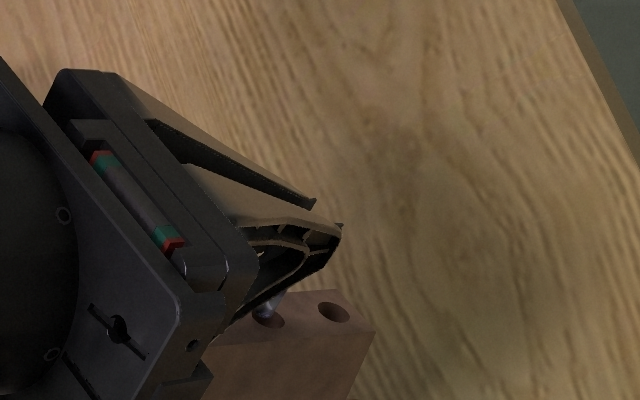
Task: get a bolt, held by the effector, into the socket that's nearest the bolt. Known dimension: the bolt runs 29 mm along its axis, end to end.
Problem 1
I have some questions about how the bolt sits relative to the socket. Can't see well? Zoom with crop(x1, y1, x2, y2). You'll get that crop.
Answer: crop(210, 280, 310, 380)
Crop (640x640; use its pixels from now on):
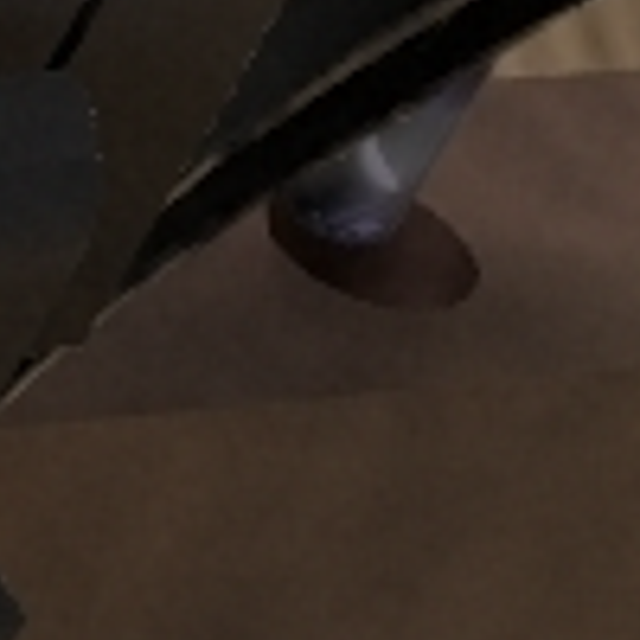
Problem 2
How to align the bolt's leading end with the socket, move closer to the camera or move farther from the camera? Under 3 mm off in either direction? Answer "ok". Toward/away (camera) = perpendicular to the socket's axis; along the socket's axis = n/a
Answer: ok
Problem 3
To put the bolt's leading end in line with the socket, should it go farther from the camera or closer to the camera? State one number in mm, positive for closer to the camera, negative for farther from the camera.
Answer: -2.4
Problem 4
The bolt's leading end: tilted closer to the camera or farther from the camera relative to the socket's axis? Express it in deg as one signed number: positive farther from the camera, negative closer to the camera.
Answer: 6.0
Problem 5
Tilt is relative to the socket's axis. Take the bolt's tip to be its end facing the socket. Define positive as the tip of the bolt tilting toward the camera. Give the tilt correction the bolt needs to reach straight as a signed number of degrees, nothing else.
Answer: 6.0
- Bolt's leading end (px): x=332, y=206
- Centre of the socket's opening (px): x=371, y=241
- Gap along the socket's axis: 2.3 mm
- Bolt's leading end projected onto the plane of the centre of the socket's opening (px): x=315, y=249
